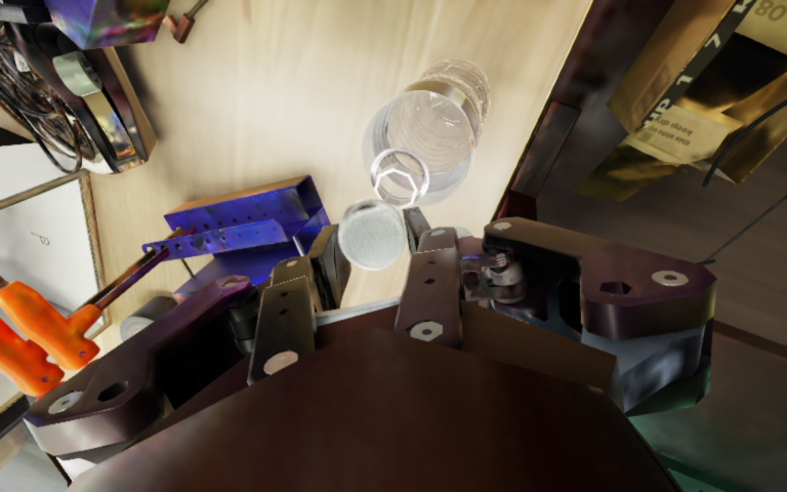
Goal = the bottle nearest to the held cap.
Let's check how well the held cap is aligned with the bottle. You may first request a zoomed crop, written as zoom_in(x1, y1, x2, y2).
zoom_in(300, 160, 470, 330)
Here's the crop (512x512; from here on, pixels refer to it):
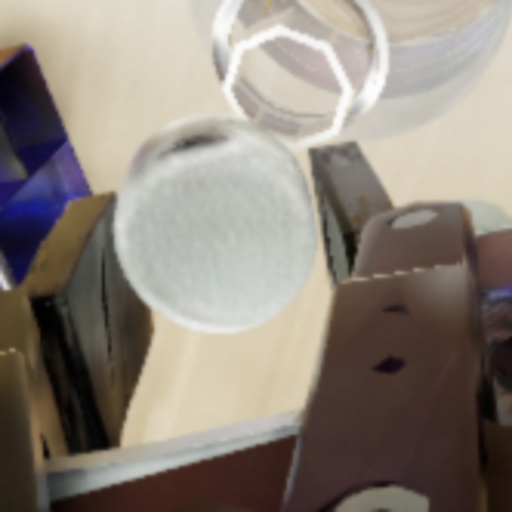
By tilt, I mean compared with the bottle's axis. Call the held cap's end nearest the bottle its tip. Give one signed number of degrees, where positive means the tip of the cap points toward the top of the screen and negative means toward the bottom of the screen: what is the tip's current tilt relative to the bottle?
-12
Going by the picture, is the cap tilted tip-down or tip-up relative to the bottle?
tip-down
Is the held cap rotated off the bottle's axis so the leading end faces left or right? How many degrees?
16 deg left
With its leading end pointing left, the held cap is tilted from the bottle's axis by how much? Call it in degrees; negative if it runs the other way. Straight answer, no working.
16
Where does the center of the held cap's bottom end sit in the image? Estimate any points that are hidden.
[215, 209]
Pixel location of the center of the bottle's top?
[286, 89]
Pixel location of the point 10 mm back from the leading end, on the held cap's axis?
[213, 233]
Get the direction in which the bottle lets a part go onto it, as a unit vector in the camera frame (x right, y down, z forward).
[0.26, -0.51, 0.82]
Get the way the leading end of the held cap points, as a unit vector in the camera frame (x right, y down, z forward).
[-0.02, -0.33, 0.94]
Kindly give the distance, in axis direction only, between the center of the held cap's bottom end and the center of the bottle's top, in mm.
37
